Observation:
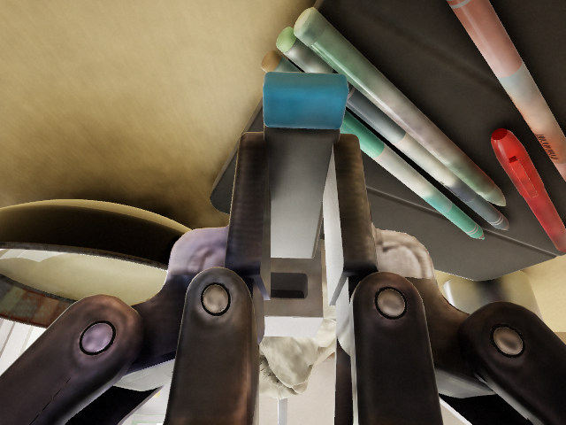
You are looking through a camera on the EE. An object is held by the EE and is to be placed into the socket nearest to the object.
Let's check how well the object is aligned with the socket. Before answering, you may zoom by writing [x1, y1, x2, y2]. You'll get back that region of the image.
[150, 80, 380, 310]
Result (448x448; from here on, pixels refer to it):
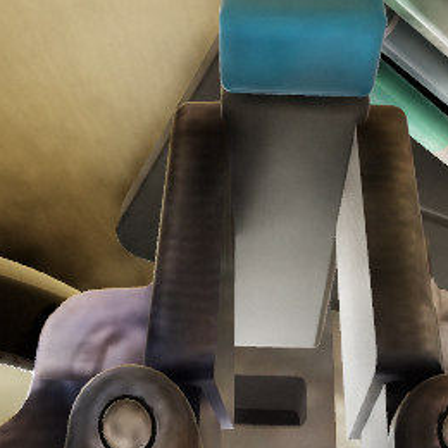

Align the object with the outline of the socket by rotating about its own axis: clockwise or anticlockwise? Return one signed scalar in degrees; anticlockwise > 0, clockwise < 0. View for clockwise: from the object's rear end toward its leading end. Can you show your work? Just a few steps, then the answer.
Across its leading end, its midline runs from (226, 332) to (319, 335)
Matched to the socket, that would run from (226, 332) to (319, 335)
So it's rolled about 0°
Answer: 0

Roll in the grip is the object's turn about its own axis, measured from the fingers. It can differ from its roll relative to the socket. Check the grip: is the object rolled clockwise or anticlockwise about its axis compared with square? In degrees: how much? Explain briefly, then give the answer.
Across its leading end, its midline runs from (226, 332) to (319, 335)
Square in the fingers, that would run from (226, 332) to (319, 335)
So it's rolled about 0°
Answer: 0°

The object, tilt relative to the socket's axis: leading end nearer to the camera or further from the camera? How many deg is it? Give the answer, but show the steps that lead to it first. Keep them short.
Leading end at (273, 334)
50 mm back along its center line: (290, 145)
If it were straight, that would be at (286, 167)
The difference has a component of 23.3 px further from the camera
At about 5.77 px/mm, that's 23.3 / 5.77 = 4.0 mm
Its rear end leans asin(4.0 / 50) = 5° that way, so its leading end points nearer to the camera
Answer: Nearer, 5°

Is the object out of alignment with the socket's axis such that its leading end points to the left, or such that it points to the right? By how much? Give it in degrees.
0°

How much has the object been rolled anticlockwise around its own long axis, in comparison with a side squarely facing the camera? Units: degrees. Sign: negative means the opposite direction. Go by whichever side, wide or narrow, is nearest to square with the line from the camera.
4

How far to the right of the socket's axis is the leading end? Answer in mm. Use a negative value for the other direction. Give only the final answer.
2.5

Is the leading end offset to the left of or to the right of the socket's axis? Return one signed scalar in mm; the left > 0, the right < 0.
-2.5

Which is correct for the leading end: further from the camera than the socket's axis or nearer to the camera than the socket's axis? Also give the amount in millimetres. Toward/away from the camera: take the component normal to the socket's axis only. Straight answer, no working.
Further, 1.1 mm
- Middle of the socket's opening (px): (257, 399)
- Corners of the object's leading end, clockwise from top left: (227, 317), (318, 319), (320, 351), (225, 348)
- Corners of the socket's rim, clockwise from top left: (209, 373), (306, 376), (307, 426), (206, 423)
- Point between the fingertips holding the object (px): (288, 149)
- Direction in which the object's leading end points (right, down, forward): [-0.03, 0.60, 0.80]
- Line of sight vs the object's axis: 30°
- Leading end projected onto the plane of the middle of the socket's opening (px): (268, 395)
